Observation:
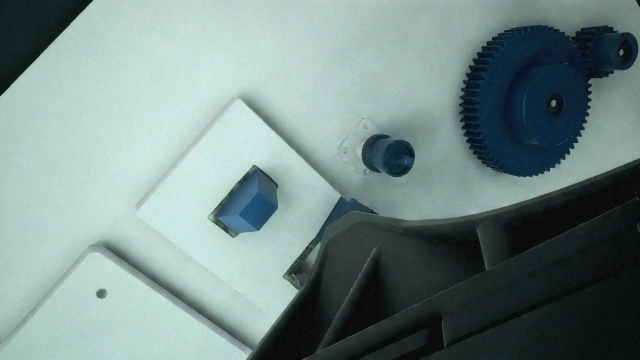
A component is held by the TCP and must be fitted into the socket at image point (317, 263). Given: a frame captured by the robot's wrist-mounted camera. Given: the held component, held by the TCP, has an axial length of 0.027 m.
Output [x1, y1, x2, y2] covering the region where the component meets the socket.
[240, 150, 430, 340]
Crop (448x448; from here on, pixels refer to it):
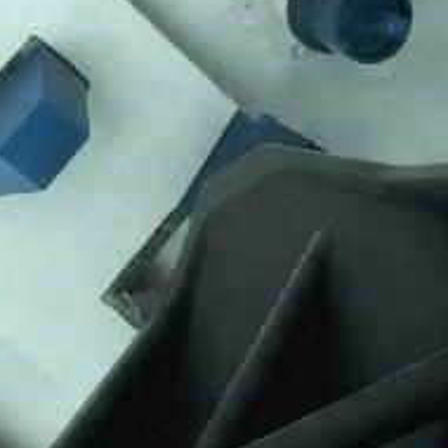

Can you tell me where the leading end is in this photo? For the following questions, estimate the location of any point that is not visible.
(229, 170)

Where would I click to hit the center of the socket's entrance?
(182, 266)

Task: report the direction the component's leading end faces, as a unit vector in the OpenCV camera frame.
[-0.33, -0.22, 0.92]

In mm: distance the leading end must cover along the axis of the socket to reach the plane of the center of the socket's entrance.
3.0 mm

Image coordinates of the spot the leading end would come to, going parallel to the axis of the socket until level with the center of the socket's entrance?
(221, 165)

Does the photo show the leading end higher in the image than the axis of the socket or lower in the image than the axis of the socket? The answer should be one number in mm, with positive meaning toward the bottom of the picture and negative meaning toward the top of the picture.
-15.6

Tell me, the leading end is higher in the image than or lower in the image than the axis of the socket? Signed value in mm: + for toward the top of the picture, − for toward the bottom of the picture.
+15.6

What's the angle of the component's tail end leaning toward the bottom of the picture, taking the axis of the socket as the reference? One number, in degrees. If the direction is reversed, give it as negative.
+2

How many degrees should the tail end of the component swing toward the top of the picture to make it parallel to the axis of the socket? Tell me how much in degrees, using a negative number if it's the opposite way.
+2
